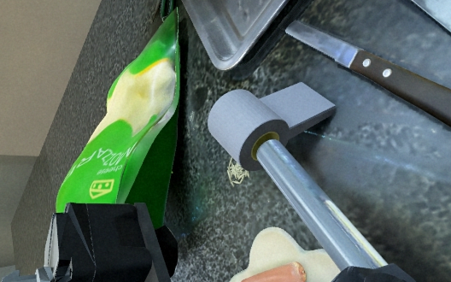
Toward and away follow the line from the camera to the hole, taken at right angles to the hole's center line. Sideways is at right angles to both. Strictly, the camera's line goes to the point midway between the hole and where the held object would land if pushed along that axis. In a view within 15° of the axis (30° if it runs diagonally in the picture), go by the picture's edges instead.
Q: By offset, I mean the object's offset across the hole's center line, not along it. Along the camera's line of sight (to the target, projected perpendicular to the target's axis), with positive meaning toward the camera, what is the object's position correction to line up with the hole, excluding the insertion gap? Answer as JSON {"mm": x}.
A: {"mm": -12}
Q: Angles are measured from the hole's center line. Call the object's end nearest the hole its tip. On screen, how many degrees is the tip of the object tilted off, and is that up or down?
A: 5.3°, up
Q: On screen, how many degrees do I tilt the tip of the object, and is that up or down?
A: 5.3°, down
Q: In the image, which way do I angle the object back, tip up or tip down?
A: Tip down
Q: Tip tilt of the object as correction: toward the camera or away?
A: As correction, the tip should be tilted 9.5° toward the camera.
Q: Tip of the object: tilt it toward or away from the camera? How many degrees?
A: Toward, 9.5°
